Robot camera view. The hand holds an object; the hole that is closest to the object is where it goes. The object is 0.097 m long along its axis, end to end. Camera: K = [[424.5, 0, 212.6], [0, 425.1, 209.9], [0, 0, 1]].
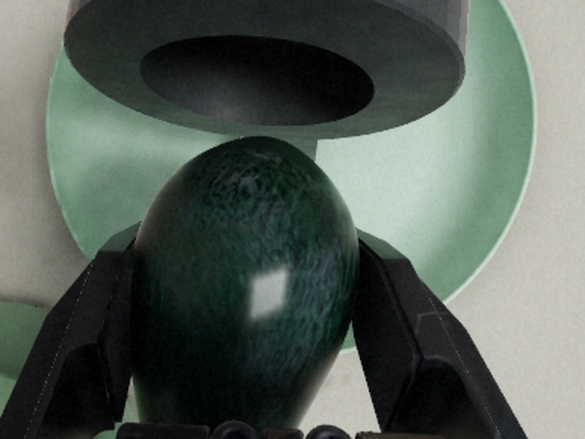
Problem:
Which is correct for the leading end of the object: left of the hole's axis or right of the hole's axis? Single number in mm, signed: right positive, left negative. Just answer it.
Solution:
5.8

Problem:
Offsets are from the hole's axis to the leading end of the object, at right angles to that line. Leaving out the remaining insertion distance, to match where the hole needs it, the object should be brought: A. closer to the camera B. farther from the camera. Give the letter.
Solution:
A

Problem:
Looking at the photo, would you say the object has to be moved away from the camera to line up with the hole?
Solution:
No

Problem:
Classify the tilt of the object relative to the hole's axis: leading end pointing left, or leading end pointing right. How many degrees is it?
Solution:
Right, 6°

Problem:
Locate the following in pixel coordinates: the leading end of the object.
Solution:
(271, 139)

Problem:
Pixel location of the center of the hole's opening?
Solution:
(254, 91)

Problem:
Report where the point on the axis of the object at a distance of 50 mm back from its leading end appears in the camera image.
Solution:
(231, 324)

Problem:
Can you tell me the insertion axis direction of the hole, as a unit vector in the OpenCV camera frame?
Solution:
[0.12, -0.99, 0.08]

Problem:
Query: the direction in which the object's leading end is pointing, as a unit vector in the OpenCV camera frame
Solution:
[0.22, -0.97, 0.08]

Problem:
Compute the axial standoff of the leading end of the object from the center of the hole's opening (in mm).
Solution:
10.1 mm

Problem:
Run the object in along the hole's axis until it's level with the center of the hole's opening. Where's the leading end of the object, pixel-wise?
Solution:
(275, 102)
